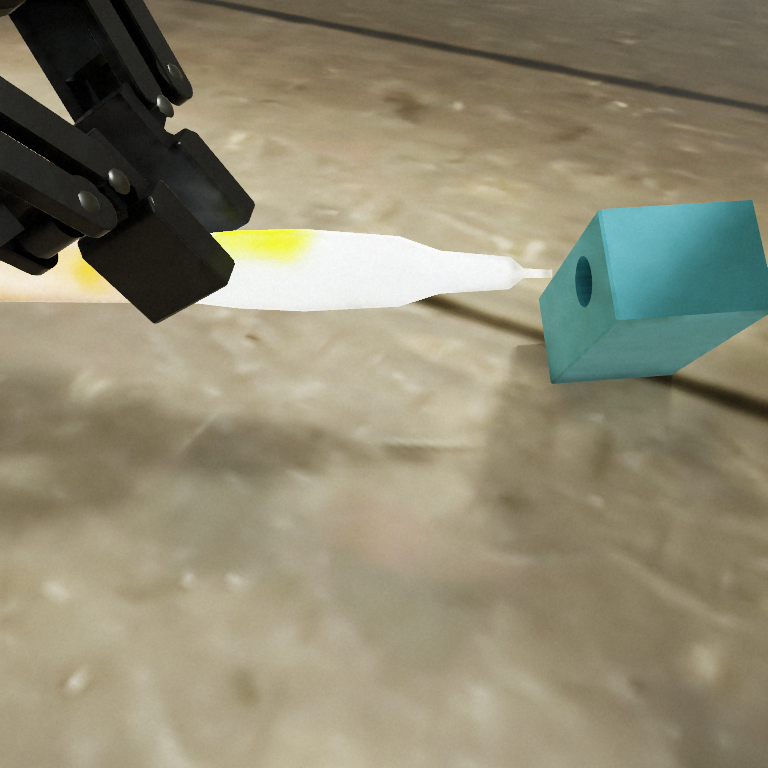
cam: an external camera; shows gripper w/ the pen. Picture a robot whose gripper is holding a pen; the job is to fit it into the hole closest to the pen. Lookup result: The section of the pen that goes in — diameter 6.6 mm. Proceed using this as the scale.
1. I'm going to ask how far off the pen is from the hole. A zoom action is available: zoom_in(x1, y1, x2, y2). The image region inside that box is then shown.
zoom_in(360, 120, 630, 390)
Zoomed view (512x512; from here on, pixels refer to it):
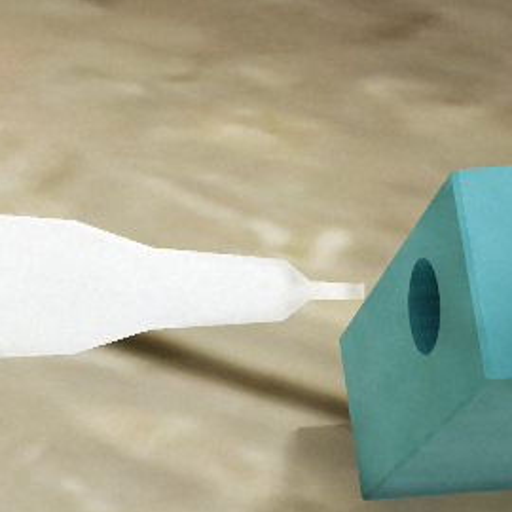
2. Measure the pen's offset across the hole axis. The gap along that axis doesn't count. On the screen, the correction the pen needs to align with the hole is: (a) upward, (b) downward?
(b) downward
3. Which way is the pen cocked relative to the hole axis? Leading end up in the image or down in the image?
Down
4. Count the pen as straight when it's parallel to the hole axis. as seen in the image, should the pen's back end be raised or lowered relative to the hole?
it should be lowered.
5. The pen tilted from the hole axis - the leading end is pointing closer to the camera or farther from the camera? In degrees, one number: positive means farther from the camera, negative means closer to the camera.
-8
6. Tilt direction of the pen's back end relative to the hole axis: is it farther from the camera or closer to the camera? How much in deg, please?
Farther, 8°
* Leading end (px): (363, 291)
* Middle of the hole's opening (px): (423, 306)
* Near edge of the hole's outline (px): (440, 306)
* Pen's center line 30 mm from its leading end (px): (59, 287)
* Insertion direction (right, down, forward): [1.00, -0.07, 0.06]
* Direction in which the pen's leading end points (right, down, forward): [1.00, 0.02, -0.07]
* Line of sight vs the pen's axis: 82°
